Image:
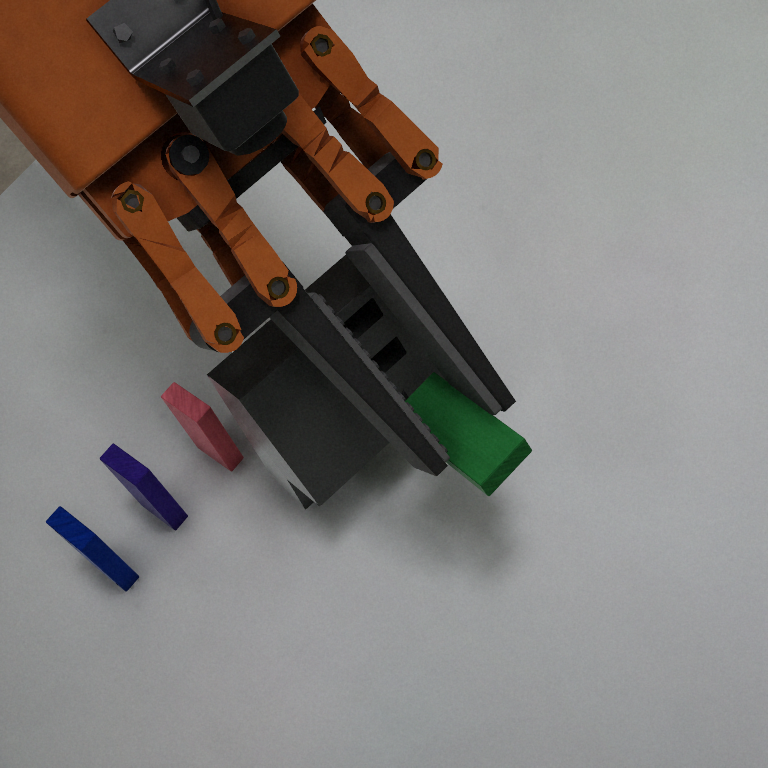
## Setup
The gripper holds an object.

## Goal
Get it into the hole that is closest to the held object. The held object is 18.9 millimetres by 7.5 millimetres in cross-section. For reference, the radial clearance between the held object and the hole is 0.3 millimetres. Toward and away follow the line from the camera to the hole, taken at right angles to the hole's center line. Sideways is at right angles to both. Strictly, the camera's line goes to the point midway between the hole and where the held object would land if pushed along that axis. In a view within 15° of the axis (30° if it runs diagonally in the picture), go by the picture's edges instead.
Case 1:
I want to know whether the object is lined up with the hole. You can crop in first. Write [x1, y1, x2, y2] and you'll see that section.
[320, 300, 570, 550]
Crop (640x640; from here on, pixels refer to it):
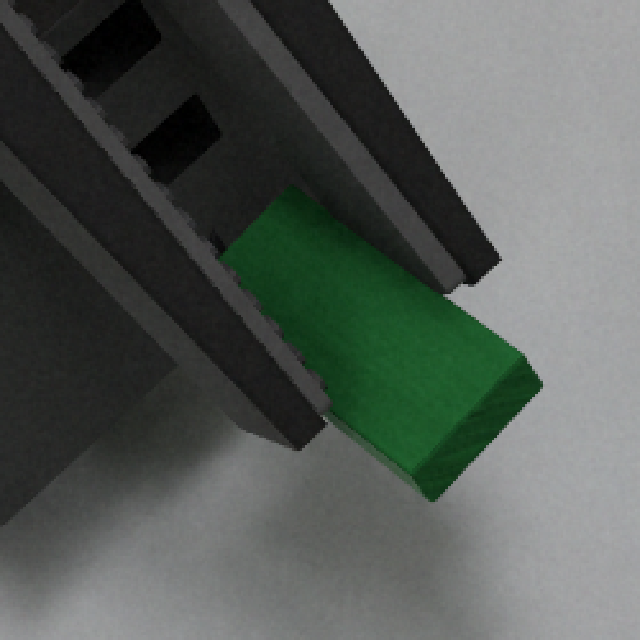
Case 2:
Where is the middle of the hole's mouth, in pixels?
(154,163)
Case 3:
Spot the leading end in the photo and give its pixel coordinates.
(248,252)
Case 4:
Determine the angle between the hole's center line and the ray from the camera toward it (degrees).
38 degrees
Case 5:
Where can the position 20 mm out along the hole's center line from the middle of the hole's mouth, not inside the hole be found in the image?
(240,214)
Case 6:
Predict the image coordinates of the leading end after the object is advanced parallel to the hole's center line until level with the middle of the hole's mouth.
(133,182)
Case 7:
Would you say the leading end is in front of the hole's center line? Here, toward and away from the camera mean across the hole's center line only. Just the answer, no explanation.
yes
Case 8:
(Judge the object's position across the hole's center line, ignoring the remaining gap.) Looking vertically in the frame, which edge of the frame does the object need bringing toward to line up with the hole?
The top edge
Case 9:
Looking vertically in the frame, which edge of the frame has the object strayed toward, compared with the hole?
The bottom edge
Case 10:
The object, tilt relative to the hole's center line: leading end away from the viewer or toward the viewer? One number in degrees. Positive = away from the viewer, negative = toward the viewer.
-10
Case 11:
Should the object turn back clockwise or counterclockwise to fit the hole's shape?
clockwise
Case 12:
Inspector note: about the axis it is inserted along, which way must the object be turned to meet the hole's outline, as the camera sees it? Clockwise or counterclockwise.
clockwise
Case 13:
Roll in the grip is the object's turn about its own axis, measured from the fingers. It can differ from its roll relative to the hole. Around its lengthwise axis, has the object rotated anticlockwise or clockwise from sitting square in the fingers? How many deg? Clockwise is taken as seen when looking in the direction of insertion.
anticlockwise, 5 degrees
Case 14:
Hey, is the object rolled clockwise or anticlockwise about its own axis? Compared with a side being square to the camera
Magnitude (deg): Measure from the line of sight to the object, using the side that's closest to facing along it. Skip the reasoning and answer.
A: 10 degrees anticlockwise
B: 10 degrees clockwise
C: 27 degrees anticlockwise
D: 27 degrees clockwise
B
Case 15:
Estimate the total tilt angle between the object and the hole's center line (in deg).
11 degrees
